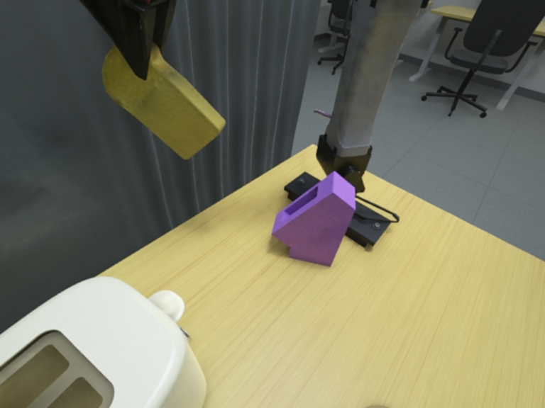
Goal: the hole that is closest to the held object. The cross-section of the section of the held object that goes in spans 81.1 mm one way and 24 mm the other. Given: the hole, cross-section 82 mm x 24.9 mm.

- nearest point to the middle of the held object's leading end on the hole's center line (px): [208, 139]
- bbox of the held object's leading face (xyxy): [186, 124, 226, 160]
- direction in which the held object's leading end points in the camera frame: [0.65, 0.62, 0.45]
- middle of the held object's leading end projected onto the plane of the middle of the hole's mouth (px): [296, 208]
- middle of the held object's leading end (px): [206, 143]
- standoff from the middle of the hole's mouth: 162 mm
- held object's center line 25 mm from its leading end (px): [191, 129]
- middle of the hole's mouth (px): [298, 204]

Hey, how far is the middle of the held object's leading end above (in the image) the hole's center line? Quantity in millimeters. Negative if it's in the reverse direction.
-7

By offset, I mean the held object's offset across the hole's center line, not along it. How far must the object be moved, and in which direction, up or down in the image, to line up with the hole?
7 mm up

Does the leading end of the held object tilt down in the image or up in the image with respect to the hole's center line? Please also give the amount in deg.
8 degrees down

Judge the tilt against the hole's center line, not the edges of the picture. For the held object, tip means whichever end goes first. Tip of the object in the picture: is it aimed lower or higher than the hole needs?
lower
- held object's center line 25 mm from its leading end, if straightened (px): [189, 131]

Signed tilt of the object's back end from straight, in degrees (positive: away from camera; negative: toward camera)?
-8°

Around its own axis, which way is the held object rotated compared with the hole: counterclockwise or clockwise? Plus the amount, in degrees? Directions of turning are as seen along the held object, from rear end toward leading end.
0 degrees
